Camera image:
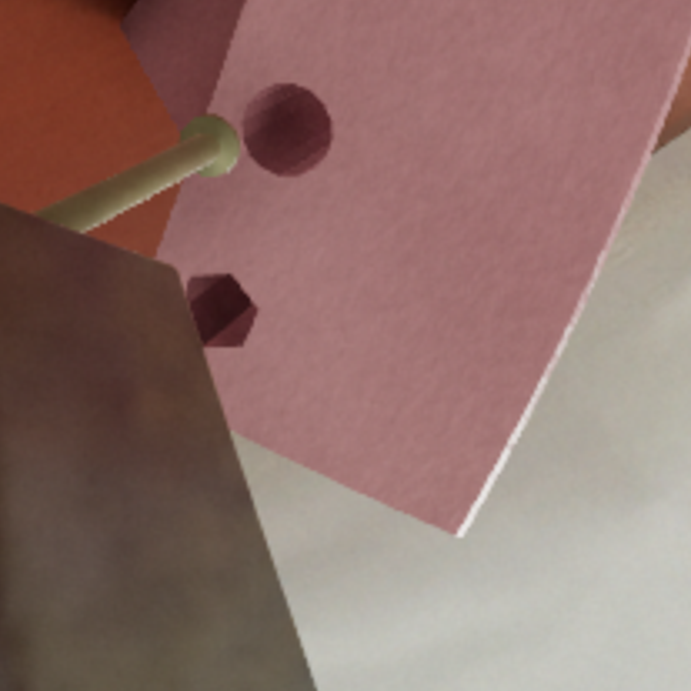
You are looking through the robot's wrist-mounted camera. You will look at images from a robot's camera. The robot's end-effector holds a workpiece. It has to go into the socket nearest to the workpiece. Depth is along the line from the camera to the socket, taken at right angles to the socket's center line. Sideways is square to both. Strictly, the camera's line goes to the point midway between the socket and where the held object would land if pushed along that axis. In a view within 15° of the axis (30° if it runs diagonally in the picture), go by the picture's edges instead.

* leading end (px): (211, 144)
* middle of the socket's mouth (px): (286, 130)
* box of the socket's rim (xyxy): [241, 83, 332, 176]
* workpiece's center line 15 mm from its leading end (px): (139, 182)
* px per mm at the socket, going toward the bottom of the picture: 9.4
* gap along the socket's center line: 13.5 mm
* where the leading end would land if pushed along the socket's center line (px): (261, 120)
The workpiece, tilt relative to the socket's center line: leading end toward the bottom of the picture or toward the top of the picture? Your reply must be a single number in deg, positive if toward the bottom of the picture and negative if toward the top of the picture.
-0.9
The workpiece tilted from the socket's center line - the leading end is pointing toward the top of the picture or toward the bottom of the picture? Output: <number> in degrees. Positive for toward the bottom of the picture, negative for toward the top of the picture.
-0.9
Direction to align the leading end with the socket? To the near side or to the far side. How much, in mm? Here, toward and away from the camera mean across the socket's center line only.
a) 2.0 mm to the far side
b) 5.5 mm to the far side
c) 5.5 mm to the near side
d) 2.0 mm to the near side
d
